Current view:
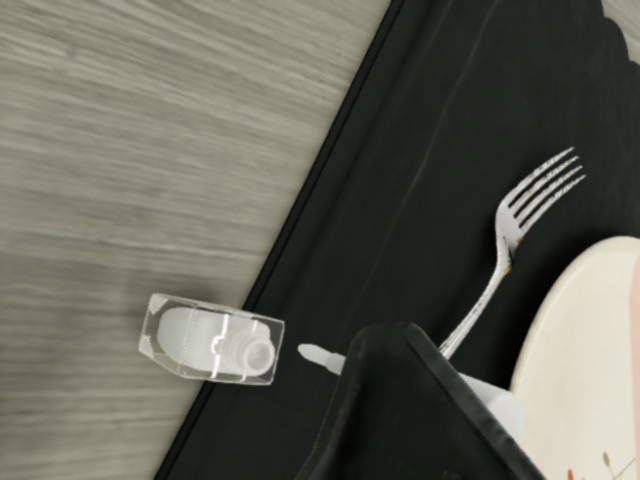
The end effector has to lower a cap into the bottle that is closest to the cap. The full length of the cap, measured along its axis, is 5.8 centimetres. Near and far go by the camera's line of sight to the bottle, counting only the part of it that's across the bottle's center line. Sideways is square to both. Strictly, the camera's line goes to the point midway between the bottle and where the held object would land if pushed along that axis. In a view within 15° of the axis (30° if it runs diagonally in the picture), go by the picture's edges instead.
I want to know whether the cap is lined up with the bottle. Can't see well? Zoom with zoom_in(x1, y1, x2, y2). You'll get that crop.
zoom_in(230, 240, 380, 390)
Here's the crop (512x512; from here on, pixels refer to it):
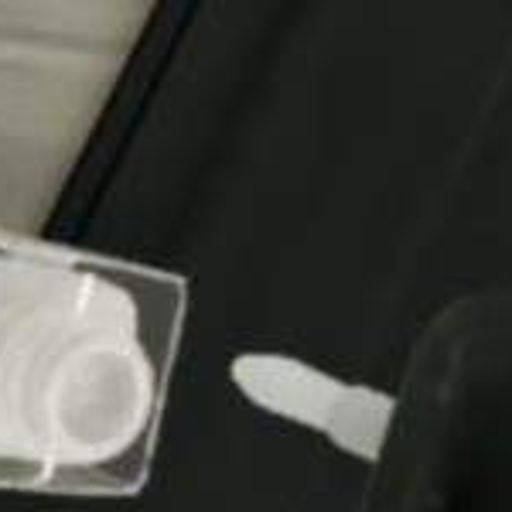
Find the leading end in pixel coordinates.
(245, 368)
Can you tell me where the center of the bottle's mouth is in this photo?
(100, 398)
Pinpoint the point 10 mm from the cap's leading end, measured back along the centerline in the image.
(332, 407)
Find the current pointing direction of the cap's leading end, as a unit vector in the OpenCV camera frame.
[-0.62, -0.13, 0.77]
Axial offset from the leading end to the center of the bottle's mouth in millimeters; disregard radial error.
16 mm
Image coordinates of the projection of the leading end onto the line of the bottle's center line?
(215, 444)
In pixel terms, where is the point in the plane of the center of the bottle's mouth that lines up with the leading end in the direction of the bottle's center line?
(128, 329)
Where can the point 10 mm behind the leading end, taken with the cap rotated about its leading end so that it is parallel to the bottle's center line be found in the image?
(329, 397)
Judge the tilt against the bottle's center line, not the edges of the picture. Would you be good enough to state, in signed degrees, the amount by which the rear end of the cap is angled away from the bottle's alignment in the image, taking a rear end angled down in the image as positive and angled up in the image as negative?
+3°
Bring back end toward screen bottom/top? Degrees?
Toward screen top, 3°
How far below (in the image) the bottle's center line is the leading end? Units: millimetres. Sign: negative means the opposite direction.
-6
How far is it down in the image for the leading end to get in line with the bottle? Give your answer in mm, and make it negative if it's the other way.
6
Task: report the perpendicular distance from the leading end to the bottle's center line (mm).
6 mm
